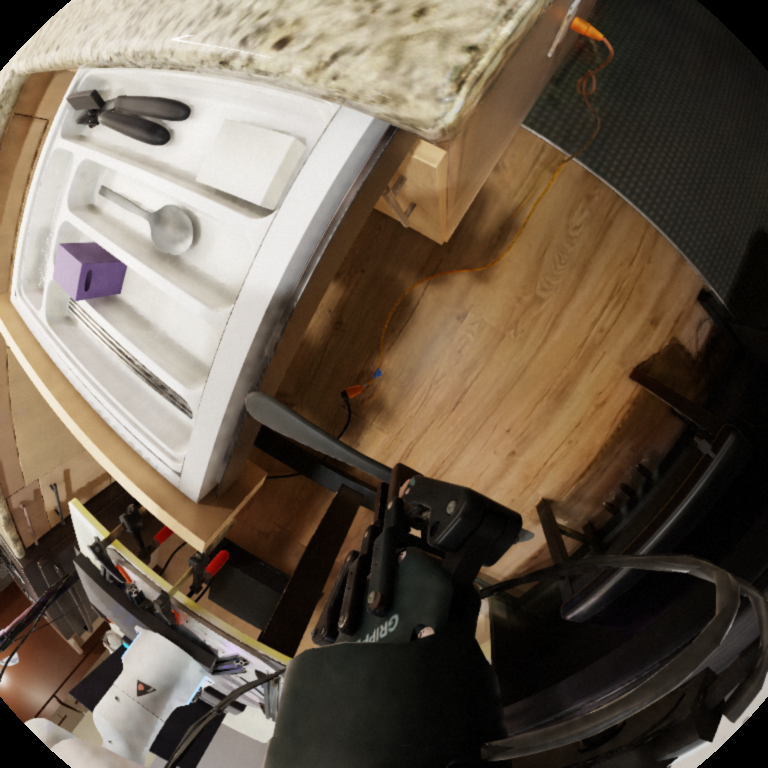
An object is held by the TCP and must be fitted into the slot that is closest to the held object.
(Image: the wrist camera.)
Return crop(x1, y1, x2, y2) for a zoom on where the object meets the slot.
crop(50, 180, 400, 530)
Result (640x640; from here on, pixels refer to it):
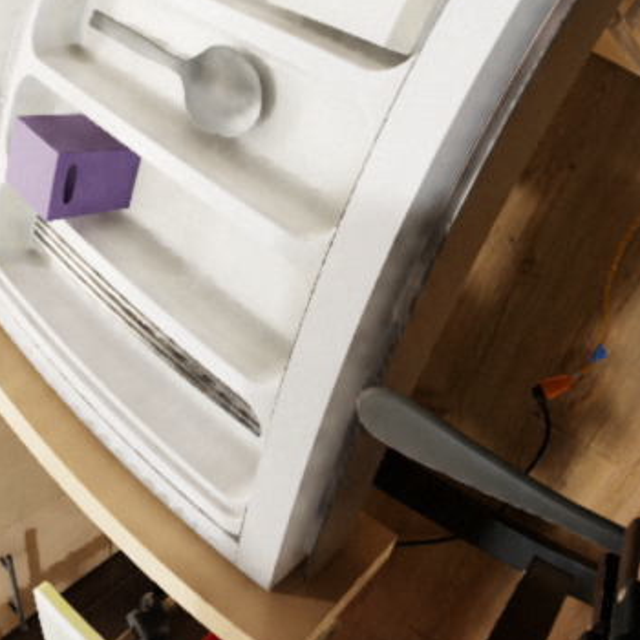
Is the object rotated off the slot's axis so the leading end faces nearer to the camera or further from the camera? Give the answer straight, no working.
nearer
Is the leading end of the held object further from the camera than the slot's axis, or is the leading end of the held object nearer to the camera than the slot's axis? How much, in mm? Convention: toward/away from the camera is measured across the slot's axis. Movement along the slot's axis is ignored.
13.5 mm nearer
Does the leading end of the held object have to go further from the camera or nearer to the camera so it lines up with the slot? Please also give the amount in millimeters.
13.5 mm further
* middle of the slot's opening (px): (70, 184)
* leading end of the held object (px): (358, 397)
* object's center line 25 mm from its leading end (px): (423, 436)
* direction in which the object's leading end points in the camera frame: [-0.86, -0.50, -0.14]
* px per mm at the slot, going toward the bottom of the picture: 2.1
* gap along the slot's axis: 195.9 mm
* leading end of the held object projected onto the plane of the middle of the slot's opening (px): (58, 165)
